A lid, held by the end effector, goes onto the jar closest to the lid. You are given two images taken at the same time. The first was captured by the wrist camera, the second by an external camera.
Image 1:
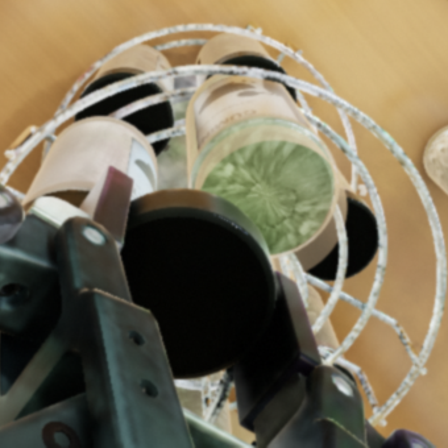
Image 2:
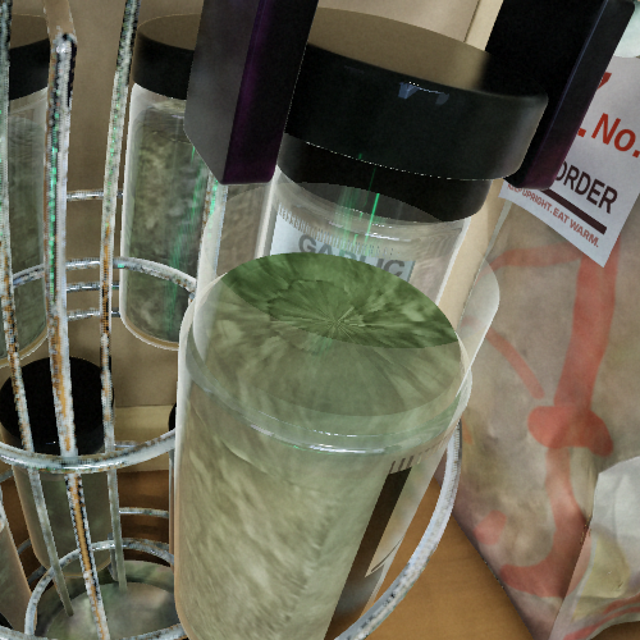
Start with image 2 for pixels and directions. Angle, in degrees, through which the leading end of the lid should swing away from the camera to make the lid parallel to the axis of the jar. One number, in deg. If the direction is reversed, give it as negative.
1.0

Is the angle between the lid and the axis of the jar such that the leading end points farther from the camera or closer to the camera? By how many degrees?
closer, 1.0°

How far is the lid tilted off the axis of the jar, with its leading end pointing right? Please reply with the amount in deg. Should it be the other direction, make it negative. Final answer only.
-0.3

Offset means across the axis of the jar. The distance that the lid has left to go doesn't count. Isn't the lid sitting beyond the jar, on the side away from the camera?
Yes

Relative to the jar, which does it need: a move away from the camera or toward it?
toward
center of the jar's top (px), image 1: (265, 195)
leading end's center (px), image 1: (180, 272)
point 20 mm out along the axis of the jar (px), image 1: (276, 225)
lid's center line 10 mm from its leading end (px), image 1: (179, 293)
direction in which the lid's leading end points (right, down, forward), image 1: [-0.02, -0.29, 0.96]
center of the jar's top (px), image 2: (335, 322)
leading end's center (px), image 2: (383, 116)
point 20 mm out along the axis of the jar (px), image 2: (372, 197)
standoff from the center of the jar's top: 22.3 mm
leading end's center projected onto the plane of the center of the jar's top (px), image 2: (347, 234)
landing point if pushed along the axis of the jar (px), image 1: (180, 233)

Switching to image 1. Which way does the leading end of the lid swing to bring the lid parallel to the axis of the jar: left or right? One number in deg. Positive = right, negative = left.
-1.1
